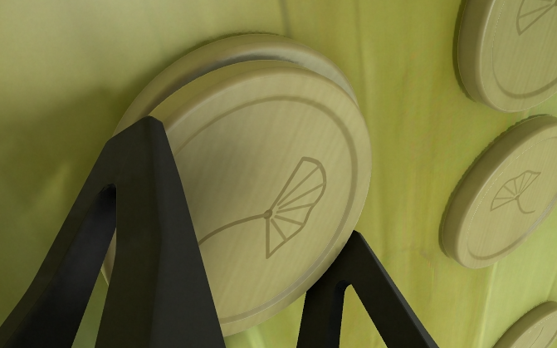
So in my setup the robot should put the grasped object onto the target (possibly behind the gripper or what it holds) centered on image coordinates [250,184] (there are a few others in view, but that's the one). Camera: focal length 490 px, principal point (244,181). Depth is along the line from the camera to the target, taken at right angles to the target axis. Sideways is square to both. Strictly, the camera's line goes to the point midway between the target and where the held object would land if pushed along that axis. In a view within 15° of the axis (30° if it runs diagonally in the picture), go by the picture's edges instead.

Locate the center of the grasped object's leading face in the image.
(239,203)

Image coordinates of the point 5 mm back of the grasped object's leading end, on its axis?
(249,212)

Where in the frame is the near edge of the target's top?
(166,89)

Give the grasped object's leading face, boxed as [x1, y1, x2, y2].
[94, 59, 351, 319]

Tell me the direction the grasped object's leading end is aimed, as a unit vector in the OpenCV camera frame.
[-0.51, -0.45, 0.73]

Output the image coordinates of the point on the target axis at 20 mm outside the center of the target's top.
(291,227)

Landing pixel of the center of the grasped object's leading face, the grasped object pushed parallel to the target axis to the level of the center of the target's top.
(233,196)

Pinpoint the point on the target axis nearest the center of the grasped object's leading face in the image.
(256,190)

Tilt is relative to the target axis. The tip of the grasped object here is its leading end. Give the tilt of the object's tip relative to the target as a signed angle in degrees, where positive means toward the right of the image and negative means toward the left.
-3.6°

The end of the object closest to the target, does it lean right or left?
It leans left.

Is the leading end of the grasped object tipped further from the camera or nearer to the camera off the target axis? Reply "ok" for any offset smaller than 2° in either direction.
ok

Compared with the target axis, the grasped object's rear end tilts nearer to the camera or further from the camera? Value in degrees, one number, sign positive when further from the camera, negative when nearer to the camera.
-1.1

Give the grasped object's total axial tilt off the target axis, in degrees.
3.7°

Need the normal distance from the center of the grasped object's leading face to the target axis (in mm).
5.7 mm
